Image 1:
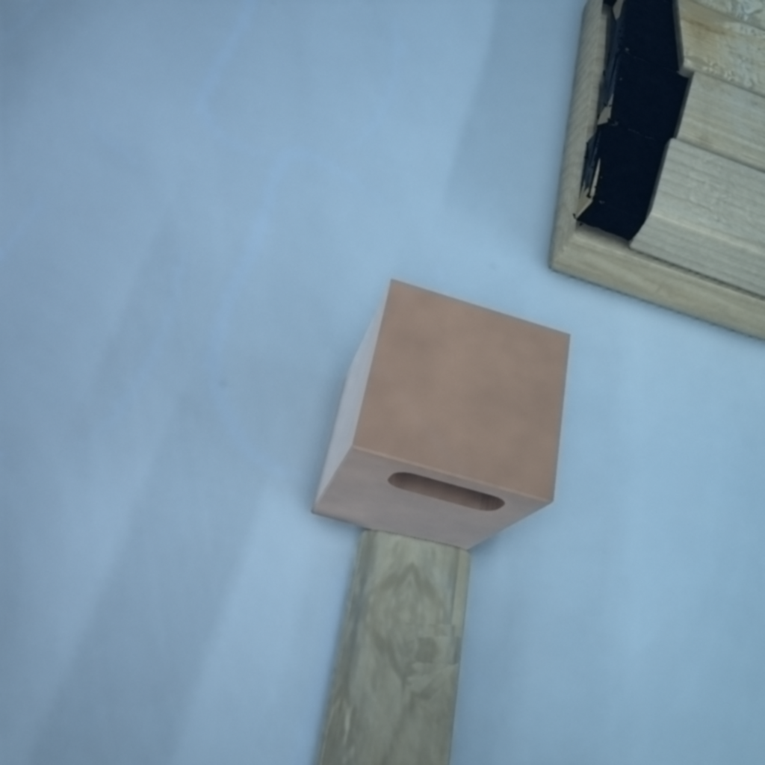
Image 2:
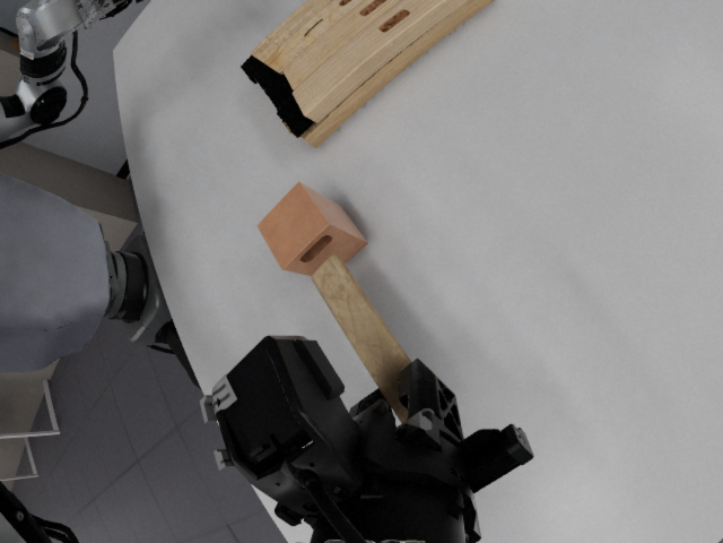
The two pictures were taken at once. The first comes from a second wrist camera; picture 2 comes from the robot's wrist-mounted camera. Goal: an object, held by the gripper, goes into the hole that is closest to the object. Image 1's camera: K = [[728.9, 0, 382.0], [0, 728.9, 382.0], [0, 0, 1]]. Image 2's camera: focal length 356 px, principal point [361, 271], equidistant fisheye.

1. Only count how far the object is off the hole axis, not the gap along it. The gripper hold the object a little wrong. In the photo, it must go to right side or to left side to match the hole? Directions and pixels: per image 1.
Right side

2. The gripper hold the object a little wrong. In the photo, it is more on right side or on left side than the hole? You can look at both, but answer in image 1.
Left side

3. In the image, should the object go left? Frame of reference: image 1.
No

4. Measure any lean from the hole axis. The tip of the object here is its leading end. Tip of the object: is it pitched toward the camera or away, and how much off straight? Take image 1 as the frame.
Away, 4.2°

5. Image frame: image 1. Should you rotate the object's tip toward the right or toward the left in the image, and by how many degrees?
Toward the right, 1.9°

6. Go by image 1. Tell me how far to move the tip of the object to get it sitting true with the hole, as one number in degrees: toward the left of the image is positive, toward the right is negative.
-1.9°

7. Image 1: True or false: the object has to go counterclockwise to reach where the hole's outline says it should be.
False.

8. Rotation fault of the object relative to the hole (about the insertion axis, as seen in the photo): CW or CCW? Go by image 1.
CCW

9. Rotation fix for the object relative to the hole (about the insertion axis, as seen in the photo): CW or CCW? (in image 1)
CW

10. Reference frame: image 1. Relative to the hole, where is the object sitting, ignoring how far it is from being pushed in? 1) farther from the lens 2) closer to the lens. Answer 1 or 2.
1

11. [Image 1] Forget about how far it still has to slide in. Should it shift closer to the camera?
Yes

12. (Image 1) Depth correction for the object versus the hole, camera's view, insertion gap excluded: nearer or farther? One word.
nearer

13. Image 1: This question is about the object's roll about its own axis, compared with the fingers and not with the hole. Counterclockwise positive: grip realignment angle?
-5.5°

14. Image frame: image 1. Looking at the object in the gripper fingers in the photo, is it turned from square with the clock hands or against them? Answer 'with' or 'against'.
against
